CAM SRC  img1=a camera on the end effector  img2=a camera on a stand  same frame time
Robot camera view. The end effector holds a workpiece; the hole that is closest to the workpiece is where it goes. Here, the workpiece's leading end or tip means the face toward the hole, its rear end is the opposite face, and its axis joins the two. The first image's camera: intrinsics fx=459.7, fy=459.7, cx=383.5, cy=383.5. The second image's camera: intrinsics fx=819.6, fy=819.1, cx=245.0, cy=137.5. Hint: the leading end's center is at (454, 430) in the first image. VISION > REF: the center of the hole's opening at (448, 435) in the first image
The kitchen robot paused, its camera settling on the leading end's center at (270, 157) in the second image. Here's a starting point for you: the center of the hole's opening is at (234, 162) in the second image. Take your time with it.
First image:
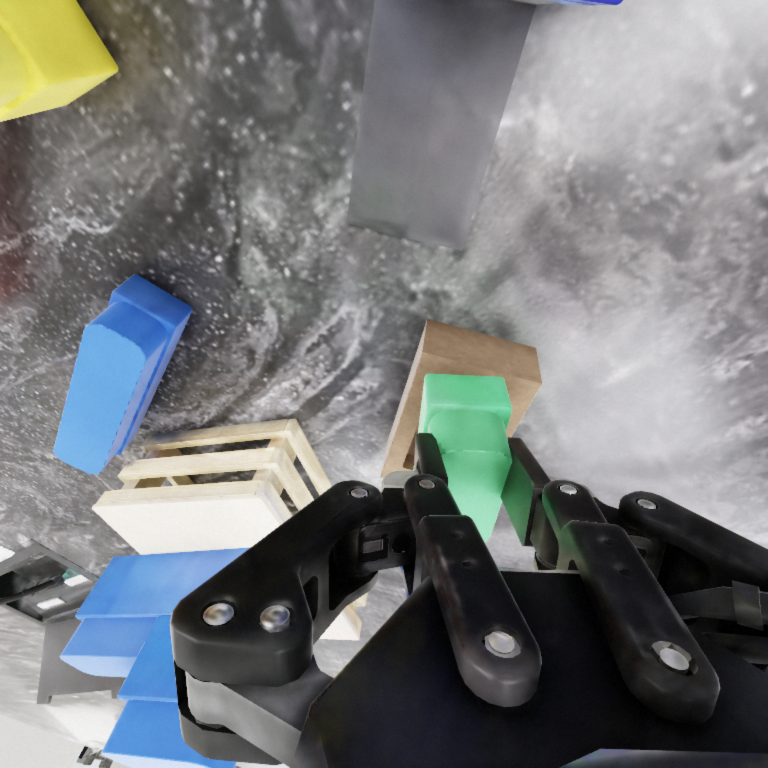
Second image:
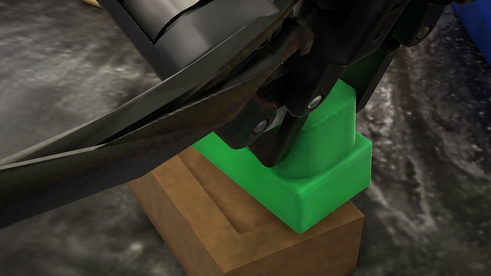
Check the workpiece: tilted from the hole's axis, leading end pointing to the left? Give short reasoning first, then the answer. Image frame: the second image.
Leading end at (270, 157)
10 mm back along its center line: (268, 135)
If it were straight, that would be at (271, 134)
The difference has a component of 3.0 px to the left
At about 3.07 px/mm, that's 3.0 / 3.07 = 1.0 mm
Its rear end leans asin(1.0 / 10) = 6° that way, so its leading end points to the right
Answer: no
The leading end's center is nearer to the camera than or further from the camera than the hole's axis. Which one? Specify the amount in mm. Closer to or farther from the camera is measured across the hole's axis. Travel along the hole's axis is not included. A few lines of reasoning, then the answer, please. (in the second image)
The second image: leading end at (270, 157), hole at (234, 162)
The first image: leading end at (454, 430), hole at (448, 435)
Let g be the gap along the axis, d the offset away from the second image's camera, and s the offset to the right in the second image
s ≈ 12.3 mm
In the second image it looks 1.9 mm out along the axis: 0.76 g + 0.65 d - 0.02 s = 1.9
In the first image it looks 2.1 mm across the axis (right is positive): -0.72 d - 0.69 s = 2.1
Solving: g = 15.4 mm, d = -14.7 mm
Answer: nearer, 14.7 mm
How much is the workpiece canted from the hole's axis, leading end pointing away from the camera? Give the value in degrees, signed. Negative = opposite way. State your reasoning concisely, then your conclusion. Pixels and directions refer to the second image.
If it were straight, the workpiece would be seen about 50° from end-on
It's seen about 46° from end-on
Its rear end leans 50 - 46 = 4° nearer to the camera, so its leading end points further from the camera
Answer: 4
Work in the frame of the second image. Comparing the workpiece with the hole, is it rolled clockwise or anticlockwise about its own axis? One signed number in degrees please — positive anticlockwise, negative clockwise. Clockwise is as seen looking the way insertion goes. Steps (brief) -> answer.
Across its leading end, its midline runs from (233, 181) to (305, 135)
Matched to the hole, that would run from (229, 176) to (310, 139)
So it's rolled about 10° anticlockwise
Answer: 10
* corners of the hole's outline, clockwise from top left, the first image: (435, 378), (505, 397), (460, 482), (401, 467)
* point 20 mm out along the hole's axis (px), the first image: (446, 466)
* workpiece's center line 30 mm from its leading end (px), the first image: (460, 486)
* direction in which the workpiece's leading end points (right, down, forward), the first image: [0.03, -0.65, 0.76]
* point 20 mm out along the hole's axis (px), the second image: (235, 118)
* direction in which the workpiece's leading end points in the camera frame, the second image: [0.08, 0.73, 0.68]
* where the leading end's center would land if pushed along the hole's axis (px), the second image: (268, 192)
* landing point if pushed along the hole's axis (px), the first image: (455, 407)
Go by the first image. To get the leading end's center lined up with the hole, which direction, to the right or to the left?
left
